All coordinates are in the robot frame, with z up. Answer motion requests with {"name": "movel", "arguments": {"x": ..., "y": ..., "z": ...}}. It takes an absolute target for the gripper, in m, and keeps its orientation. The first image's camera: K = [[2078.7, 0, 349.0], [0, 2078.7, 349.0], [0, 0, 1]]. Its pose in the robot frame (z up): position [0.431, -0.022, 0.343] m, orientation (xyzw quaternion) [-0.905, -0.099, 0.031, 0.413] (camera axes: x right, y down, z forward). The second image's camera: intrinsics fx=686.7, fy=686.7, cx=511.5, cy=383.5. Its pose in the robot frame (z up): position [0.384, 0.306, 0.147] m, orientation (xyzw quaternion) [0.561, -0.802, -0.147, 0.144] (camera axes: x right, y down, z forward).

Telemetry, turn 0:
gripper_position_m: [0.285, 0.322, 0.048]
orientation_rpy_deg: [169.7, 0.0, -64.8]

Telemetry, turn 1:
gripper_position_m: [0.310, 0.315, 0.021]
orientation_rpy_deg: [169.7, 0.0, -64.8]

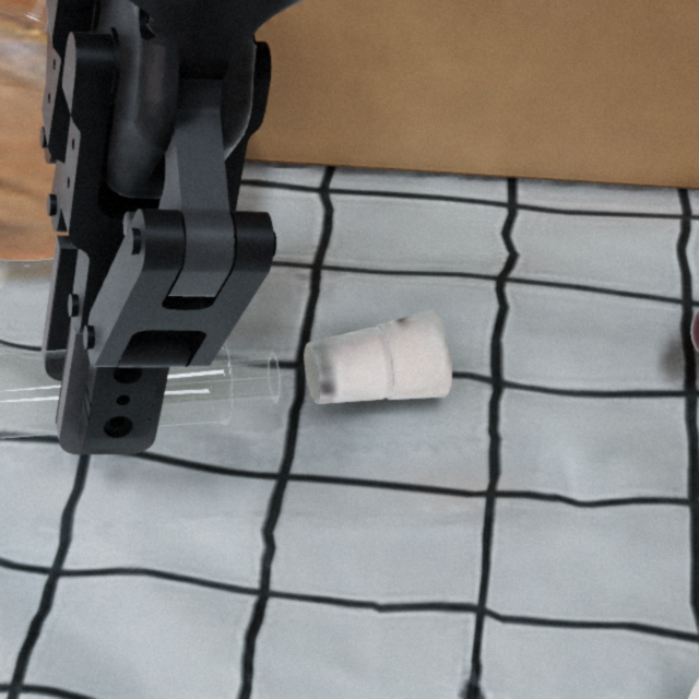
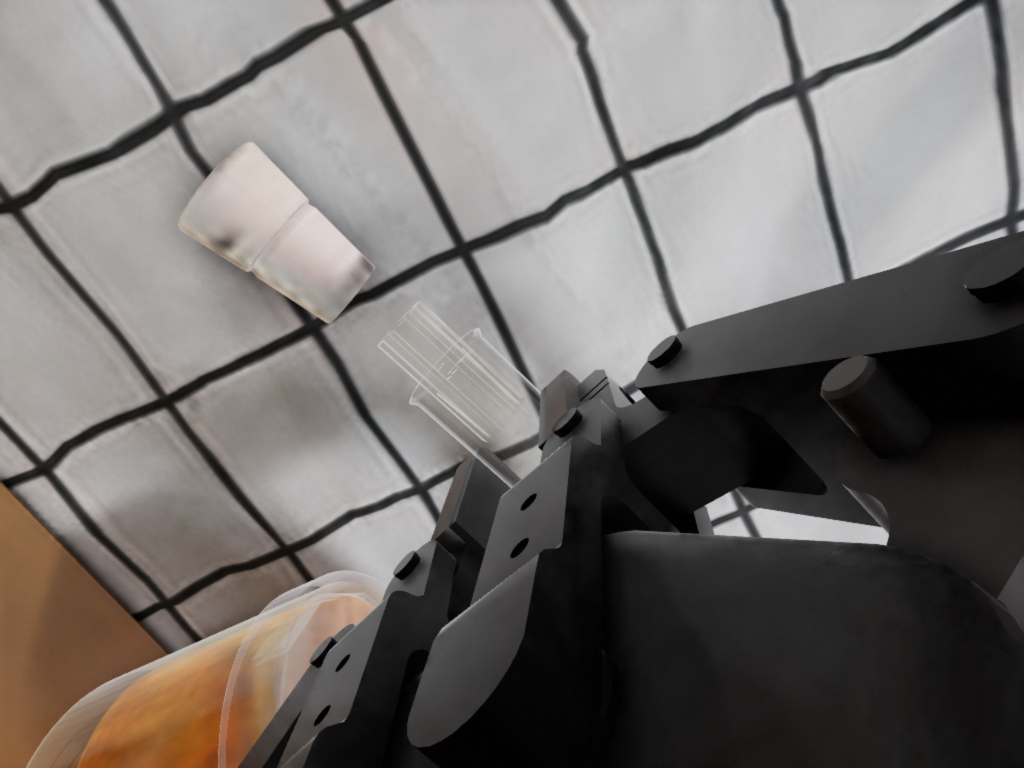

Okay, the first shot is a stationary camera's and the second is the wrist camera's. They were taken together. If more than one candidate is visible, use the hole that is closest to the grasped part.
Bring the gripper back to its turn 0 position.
{"name": "movel", "arguments": {"x": 0.285, "y": 0.322, "z": 0.048}}
